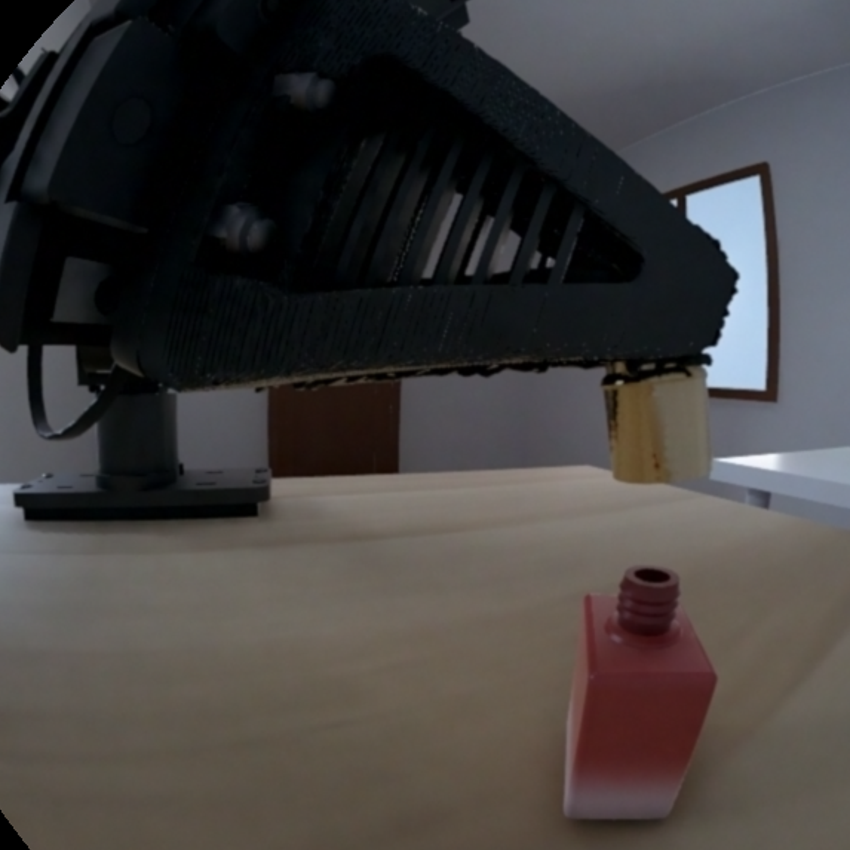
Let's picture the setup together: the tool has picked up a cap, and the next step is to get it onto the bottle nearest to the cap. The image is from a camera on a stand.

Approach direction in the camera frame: [-0.05, 0.99, 0.12]
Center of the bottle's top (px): (652, 575)
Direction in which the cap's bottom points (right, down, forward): [0.14, 0.98, 0.14]
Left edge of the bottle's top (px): (623, 571)
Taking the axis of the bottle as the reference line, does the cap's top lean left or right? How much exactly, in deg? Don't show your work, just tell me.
Left, 10°
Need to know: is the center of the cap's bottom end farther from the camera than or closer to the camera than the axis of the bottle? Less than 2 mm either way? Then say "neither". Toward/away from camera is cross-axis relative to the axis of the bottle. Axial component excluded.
neither
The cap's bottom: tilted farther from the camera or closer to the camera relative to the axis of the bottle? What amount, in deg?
Farther, 4°
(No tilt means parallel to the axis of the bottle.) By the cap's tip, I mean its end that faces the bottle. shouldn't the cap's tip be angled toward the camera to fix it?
yes
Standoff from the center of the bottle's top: 18.7 mm
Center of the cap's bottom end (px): (663, 471)
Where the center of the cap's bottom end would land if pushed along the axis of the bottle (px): (650, 574)
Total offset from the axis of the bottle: 0.4 mm
